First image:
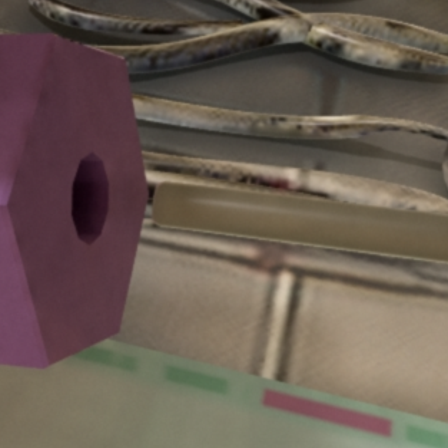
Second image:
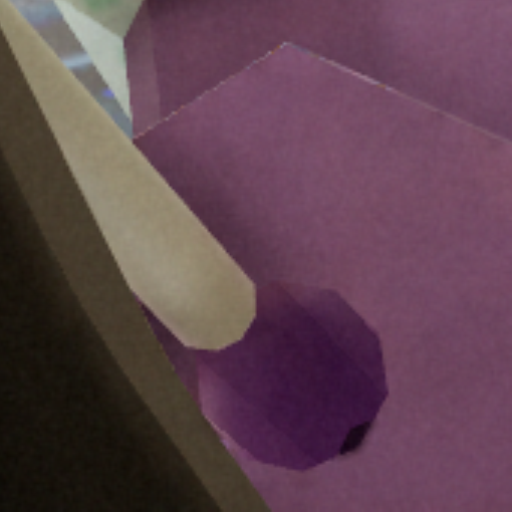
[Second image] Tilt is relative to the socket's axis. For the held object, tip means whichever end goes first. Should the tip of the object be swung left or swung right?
It should be swung left.

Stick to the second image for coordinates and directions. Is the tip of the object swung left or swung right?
It's swung right.

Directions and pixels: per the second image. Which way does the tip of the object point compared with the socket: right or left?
Right

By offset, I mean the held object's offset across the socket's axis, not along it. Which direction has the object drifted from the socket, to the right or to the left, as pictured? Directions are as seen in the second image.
It has drifted to the left.

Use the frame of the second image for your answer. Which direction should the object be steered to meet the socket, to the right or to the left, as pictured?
It should be steered to the right.

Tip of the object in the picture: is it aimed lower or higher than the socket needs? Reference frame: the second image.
lower

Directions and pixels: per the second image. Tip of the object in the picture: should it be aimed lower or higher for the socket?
higher

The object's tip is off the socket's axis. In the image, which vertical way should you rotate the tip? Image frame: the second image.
Up

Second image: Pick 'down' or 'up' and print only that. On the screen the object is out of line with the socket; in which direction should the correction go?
down

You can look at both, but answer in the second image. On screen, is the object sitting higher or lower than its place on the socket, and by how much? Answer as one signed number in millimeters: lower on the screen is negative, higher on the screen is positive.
+2 mm

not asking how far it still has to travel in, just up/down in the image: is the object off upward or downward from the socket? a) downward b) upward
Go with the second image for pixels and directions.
b
